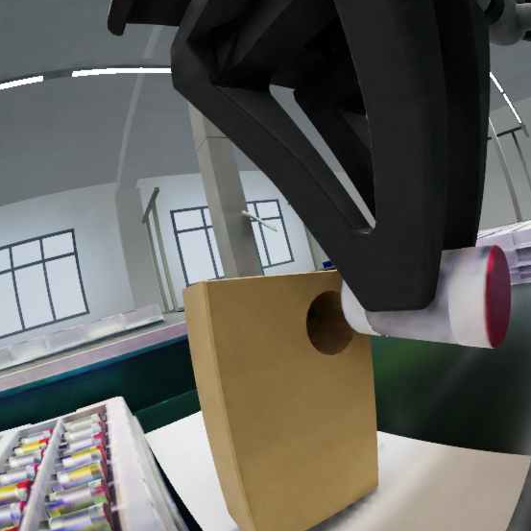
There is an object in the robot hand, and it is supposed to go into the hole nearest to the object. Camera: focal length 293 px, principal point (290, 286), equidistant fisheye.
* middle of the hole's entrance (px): (332, 322)
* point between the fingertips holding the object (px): (422, 297)
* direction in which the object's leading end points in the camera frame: [-0.57, 0.01, 0.82]
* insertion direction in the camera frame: [-0.54, 0.10, 0.84]
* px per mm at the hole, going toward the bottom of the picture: 3.3
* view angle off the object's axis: 50°
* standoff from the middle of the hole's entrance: 17.2 mm
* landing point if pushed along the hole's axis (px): (322, 299)
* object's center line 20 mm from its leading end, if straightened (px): (436, 288)

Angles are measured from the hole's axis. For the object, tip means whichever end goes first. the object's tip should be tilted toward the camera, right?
no

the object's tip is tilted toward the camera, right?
yes

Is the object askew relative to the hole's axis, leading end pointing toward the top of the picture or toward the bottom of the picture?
up

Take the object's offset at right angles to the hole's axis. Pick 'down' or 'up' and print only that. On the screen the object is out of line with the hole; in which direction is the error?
up

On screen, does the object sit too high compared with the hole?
Yes

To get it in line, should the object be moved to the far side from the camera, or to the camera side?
To the far side from the camera, 3.3 mm.

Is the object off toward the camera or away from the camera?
toward the camera
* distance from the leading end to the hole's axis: 7.7 mm
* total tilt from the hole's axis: 5°
